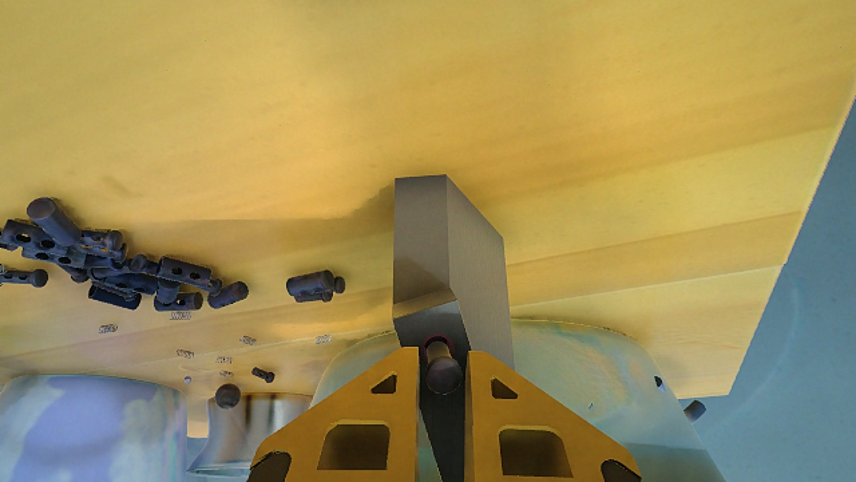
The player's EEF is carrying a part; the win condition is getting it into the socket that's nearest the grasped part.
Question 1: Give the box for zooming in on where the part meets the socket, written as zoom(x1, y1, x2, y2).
zoom(380, 290, 520, 430)
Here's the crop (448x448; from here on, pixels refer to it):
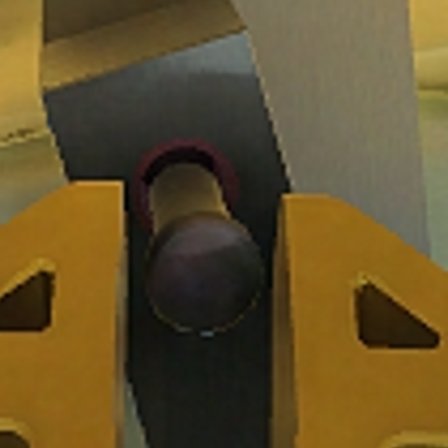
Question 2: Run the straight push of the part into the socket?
Yes. It's lined up and straight, so guide it straight in.
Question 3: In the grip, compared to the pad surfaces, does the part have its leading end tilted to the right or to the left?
Left
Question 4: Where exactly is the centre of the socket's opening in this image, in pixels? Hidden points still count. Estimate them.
(184,191)
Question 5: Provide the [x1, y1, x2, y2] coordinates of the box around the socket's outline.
[139, 147, 228, 234]
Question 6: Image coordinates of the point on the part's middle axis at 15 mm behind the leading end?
(201,268)
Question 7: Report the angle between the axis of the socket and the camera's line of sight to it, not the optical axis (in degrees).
16 degrees
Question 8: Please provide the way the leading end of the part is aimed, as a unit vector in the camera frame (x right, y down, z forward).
[-0.06, -0.09, 0.99]
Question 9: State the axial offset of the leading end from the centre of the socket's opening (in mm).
2 mm
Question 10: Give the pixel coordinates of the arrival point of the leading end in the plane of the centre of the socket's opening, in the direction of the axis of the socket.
(182,188)
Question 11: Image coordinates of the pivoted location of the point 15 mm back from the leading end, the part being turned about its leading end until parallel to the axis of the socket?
(201,263)
